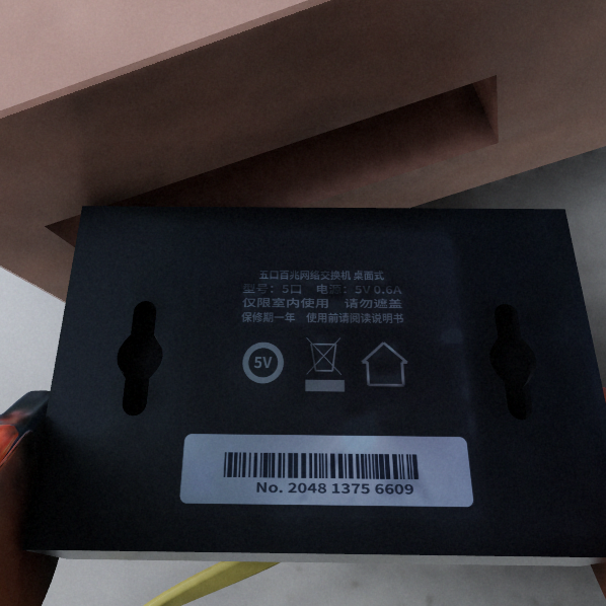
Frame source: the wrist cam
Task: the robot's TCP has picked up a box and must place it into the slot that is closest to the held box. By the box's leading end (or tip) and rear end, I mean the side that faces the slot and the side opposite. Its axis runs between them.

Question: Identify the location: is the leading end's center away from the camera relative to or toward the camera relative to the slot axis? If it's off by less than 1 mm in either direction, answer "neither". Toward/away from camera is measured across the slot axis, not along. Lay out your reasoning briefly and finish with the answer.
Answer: Leading end at (320, 236), slot at (279, 183)
Gap along the axis ≈ 10.7 mm
Pushed straight in, it lands at (307, 186)
Its miss has a component of 10.1 px away from the camera
Scale that way ≈ 2.54 px/mm
Offset = 10.1 / 2.54 = 4.0 mm
So: Away
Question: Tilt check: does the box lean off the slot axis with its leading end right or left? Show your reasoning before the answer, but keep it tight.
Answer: Leading end at (320, 236)
50 mm back along its center line: (324, 543)
If it were straight, that would be at (399, 534)
The difference has a component of 74.2 px left
At about 6.74 px/mm, that's 74.2 / 6.74 = 11.0 mm
Its rear end leans asin(11.0 / 50) = 13° that way, so its leading end points right
So: Right
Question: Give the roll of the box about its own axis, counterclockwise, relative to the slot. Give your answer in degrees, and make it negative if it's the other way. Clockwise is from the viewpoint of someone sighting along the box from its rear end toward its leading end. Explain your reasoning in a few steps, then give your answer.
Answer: Across its leading end, its midline runs from (97, 234) to (545, 237)
Matched to the slot, that would run from (116, 258) to (555, 211)
So it's rolled about 15° clockwise
So: -15
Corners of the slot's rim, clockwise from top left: (44, 226), (496, 74), (498, 142), (106, 269)
